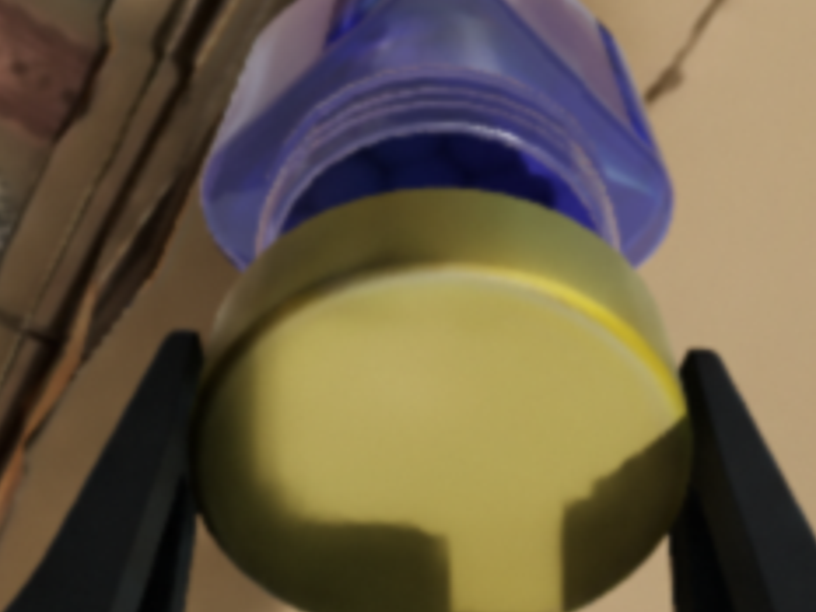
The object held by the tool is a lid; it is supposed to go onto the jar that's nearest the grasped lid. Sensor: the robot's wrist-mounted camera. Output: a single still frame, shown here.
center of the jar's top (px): [438, 284]
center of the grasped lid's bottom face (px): [440, 383]
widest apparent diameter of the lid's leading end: 463 px
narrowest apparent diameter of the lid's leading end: 359 px
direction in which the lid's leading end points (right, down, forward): [-0.02, -0.48, 0.88]
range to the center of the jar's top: 17.3 cm
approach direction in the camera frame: [-0.02, -0.42, 0.91]
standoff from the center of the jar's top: 26 mm
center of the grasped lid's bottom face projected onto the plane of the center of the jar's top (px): [440, 271]
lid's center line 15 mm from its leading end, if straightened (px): [440, 466]
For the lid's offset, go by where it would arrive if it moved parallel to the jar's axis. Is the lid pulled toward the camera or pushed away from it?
pulled
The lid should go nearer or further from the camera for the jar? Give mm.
Further, 2 mm.
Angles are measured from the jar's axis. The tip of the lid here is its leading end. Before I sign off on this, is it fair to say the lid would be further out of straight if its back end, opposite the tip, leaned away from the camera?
Yes
